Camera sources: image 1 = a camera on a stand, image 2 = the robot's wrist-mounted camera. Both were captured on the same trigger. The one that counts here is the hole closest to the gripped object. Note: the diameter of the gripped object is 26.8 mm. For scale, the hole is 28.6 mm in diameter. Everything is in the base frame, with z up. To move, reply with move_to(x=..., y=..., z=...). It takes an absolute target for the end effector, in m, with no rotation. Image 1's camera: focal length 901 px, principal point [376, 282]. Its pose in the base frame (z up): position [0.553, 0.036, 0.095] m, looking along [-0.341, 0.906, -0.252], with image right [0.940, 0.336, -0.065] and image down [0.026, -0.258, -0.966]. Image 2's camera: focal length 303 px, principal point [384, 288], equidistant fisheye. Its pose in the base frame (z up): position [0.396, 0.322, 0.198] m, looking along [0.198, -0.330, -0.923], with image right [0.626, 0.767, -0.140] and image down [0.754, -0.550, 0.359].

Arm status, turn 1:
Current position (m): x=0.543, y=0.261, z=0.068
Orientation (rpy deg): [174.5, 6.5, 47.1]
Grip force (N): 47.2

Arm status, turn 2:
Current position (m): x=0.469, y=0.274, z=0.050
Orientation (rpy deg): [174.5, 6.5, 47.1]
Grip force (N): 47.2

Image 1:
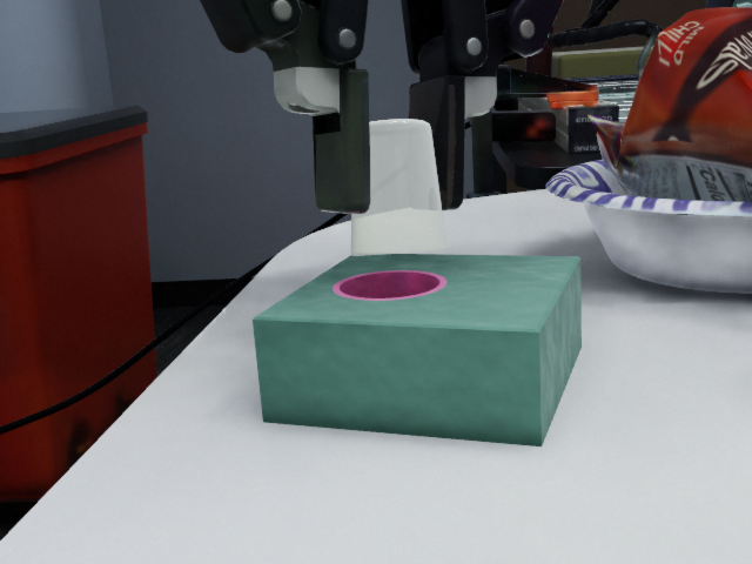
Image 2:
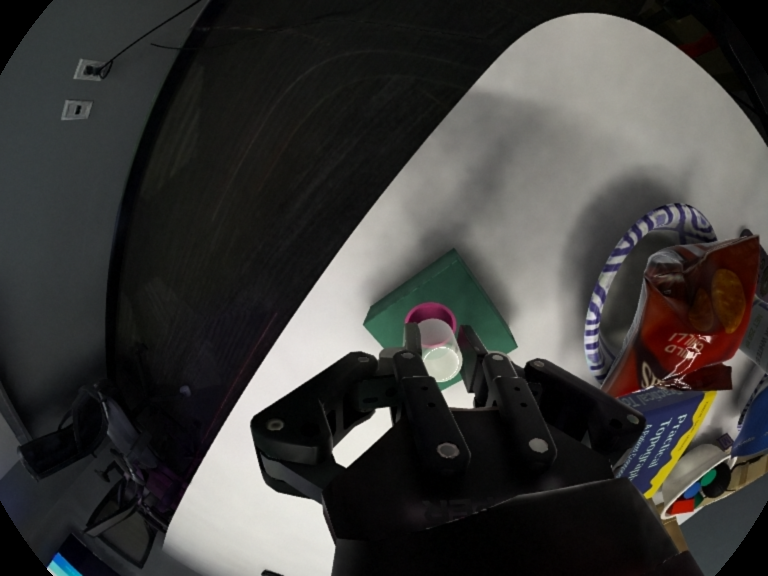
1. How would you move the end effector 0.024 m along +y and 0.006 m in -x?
move_to(x=0.463, y=0.298, z=0.050)
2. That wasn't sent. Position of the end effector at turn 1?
x=0.543, y=0.261, z=0.068
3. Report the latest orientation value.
[174.5, 6.5, 47.1]
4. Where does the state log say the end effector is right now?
x=0.469, y=0.274, z=0.050
